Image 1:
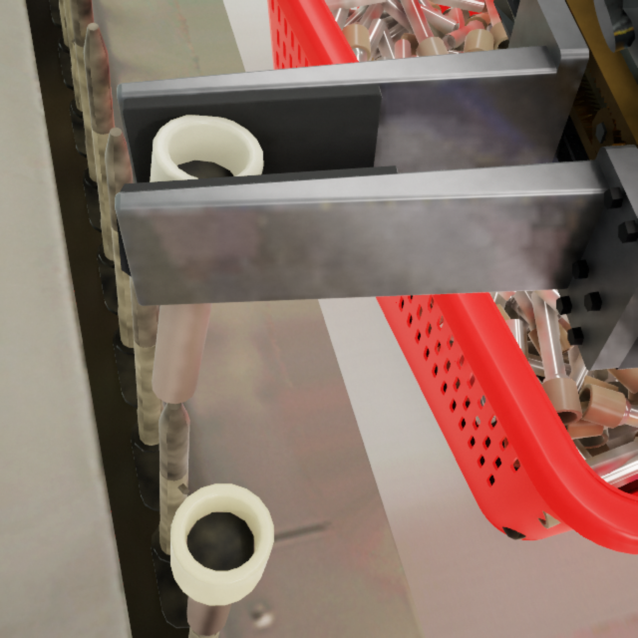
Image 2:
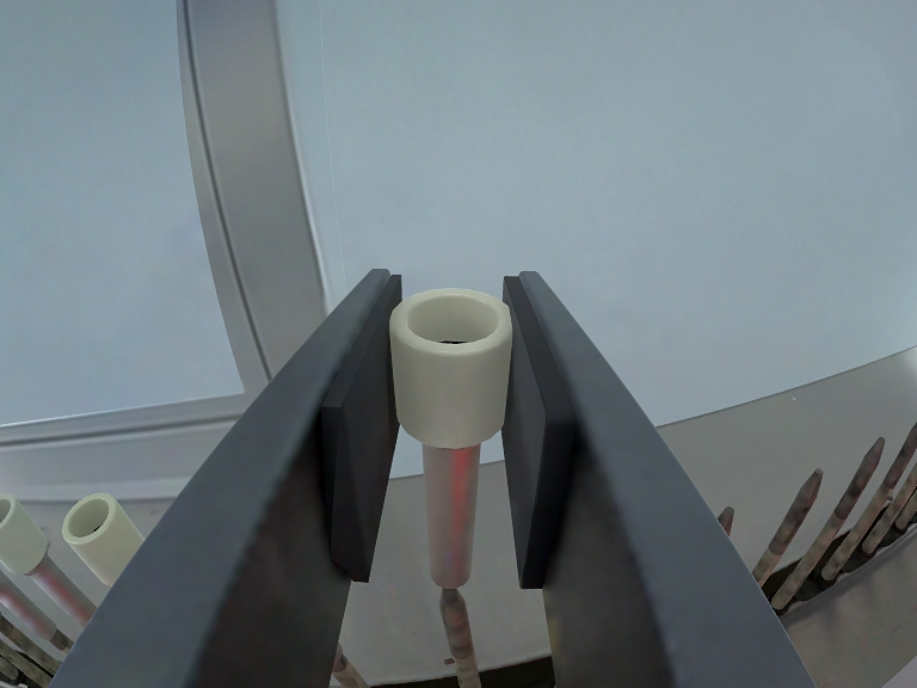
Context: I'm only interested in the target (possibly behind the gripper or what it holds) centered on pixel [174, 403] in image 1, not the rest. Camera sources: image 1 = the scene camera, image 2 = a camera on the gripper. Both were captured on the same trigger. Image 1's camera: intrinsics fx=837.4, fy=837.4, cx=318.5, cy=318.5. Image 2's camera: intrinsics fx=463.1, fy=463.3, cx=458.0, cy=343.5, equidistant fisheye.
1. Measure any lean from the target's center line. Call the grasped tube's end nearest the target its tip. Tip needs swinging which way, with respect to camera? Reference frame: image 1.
Away from the camera.
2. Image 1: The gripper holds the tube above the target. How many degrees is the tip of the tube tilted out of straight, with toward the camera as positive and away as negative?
+6°
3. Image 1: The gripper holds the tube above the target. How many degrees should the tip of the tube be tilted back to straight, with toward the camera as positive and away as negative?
-6°
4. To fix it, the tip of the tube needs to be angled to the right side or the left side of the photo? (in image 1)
It needs to be angled to the right side.
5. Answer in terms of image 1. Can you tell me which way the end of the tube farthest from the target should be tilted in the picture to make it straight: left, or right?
Left
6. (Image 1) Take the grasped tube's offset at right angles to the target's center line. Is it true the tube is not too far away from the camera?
No
